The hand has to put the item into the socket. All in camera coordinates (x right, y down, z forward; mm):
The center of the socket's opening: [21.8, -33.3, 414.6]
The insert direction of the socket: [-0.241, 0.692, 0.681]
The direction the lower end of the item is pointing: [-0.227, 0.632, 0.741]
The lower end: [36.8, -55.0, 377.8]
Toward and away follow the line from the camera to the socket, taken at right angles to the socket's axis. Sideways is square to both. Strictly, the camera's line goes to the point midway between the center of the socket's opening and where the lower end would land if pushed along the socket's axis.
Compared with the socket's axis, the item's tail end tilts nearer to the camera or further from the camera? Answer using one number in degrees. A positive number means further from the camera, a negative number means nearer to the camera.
-4.9

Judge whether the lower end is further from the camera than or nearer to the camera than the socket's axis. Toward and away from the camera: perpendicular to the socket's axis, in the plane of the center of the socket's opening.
Nearer

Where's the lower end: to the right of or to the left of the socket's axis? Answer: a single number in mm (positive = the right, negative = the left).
7.4
